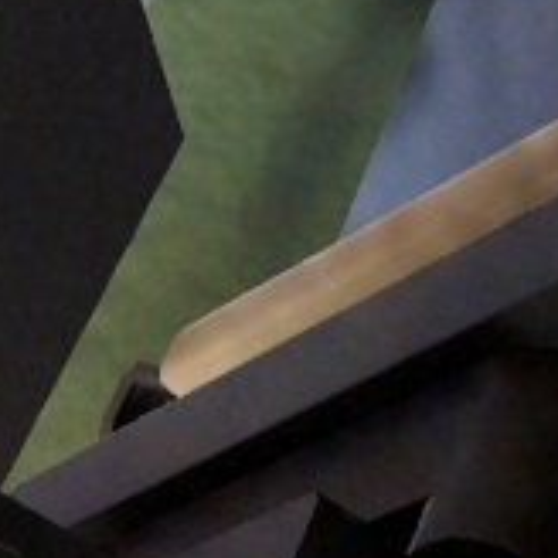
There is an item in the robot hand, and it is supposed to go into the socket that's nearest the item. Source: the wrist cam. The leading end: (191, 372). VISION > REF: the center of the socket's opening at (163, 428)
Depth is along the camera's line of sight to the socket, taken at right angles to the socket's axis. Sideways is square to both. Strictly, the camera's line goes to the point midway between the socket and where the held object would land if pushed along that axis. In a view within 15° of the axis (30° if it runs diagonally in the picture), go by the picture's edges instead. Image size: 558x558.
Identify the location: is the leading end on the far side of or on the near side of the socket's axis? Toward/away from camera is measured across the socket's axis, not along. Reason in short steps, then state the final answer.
Leading end at (191, 372), socket at (163, 428)
Gap along the axis ≈ 4.6 mm
Pushed straight in, it lands at (168, 390)
Its miss has a component of 27.2 px to the far side
Scale that way ≈ 9.85 px/mm
Offset = 27.2 / 9.85 = 2.8 mm
So: far side
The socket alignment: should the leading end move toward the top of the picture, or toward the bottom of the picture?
down
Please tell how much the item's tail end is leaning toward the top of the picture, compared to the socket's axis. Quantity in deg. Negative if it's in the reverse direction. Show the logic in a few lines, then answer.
Leading end at (191, 372)
50 mm back along its center line: (513, 199)
If it were straight, that would be at (491, 137)
The difference has a component of 62.1 px toward the bottom of the picture
At about 12.98 px/mm, that's 62.1 / 12.98 = 4.8 mm
Its tail end leans asin(4.8 / 50) = 6° that way, so its leading end points toward the top of the picture
So: -6
